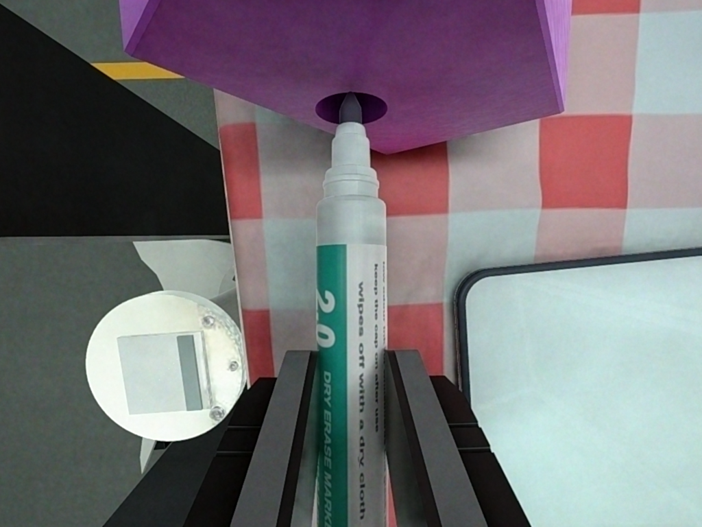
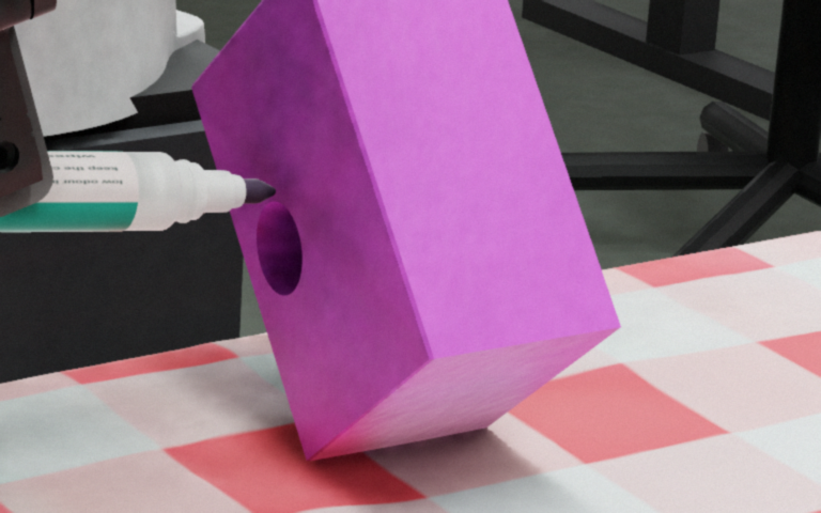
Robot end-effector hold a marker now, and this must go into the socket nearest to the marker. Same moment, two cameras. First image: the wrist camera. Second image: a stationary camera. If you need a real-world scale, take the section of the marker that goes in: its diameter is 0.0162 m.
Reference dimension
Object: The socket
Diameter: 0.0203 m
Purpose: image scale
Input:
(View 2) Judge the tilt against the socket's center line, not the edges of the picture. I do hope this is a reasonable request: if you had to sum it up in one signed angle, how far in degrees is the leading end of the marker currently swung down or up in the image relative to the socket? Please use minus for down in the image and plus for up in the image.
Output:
-6°
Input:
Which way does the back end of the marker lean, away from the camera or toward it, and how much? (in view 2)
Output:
Toward the camera, 2 degrees.
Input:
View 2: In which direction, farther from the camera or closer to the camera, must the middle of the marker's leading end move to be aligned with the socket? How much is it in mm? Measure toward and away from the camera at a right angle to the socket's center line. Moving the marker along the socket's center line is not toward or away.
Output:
farther, 4.4 mm
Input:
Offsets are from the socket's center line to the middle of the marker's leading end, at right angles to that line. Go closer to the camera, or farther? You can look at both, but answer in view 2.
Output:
Farther.
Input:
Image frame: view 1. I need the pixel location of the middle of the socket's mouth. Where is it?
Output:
(351, 110)
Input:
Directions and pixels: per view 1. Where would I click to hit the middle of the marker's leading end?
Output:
(350, 92)
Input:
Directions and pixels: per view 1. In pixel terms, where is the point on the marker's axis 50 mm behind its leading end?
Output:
(351, 306)
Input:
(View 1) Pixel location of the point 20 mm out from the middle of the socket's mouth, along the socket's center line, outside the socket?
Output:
(352, 183)
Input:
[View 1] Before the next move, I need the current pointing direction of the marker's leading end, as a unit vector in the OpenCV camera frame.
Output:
[0.00, -1.00, 0.01]
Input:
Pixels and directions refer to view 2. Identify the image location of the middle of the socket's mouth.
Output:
(279, 248)
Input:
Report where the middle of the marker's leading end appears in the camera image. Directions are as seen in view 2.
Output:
(274, 191)
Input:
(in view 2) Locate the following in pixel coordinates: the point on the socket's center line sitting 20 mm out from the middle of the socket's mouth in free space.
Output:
(195, 260)
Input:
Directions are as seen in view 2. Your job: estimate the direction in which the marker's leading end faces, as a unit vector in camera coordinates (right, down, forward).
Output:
[0.84, -0.01, 0.53]
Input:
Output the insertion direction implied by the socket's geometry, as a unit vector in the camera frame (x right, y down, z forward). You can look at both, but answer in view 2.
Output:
[0.85, -0.13, 0.51]
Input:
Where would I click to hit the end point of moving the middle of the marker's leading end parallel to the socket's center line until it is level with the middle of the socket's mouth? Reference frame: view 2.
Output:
(280, 190)
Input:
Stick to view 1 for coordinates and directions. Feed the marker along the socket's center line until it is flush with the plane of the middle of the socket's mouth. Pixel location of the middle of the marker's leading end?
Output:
(350, 85)
